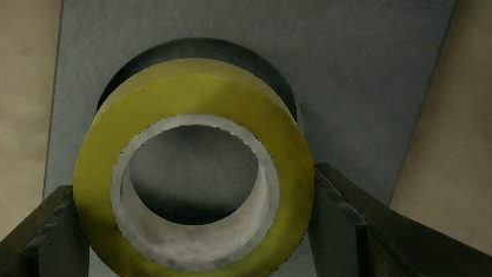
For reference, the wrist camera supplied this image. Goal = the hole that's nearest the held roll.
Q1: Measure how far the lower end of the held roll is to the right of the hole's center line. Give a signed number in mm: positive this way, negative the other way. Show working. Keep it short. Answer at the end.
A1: Leading end at (193, 166), hole at (197, 142)
Gap along the axis ≈ 19.4 mm
Pushed straight in, it lands at (191, 134)
Its miss has a component of 5.3 px left
Scale that way ≈ 4.0 px/mm
Offset = 5.3 / 4.0 = 1.3 mm
Answer: -1.3
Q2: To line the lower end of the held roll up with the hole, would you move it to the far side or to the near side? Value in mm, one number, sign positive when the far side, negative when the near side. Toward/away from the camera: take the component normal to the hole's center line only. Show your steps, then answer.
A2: Leading end at (193, 166), hole at (197, 142)
Gap along the axis ≈ 19.4 mm
Pushed straight in, it lands at (191, 134)
Its miss has a component of 8.6 px to the near side
Scale that way ≈ 3.73 px/mm
Offset = 8.6 / 3.73 = 2.3 mm
Answer: 2.3
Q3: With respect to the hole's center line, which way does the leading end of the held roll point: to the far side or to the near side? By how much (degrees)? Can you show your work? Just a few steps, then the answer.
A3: If it were straight, the held roll would be seen about 24° from end-on
It's seen about 20° from end-on
Its back end leans 24 - 20 = 4° to the near side, so its leading end points to the far side
Answer: Far side, 4 deg
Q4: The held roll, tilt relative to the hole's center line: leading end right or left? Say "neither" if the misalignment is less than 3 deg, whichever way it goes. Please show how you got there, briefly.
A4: Leading end at (193, 166)
10 mm back along its center line: (194, 182)
If it were straight, that would be at (194, 185)
The difference has a component of 0.2 px left
At about 4.77 px/mm, that's 0.2 / 4.77 = 0.0 mm
Its back end leans asin(0.0 / 10) = 0° that way
Answer: neither
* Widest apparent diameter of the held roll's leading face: 218 px
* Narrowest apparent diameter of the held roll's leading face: 205 px
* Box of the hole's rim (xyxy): [91, 38, 303, 234]
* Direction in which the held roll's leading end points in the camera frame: [-0.02, -0.34, 0.94]
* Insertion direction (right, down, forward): [-0.02, -0.41, 0.91]
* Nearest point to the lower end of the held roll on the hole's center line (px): (200, 175)
